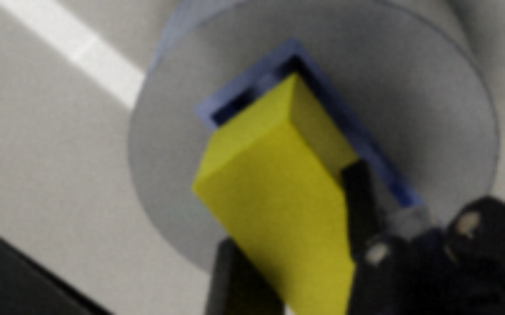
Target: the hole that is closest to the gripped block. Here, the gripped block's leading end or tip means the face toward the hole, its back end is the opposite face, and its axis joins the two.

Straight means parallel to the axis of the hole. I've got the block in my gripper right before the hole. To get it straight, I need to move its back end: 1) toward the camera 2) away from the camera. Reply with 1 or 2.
2
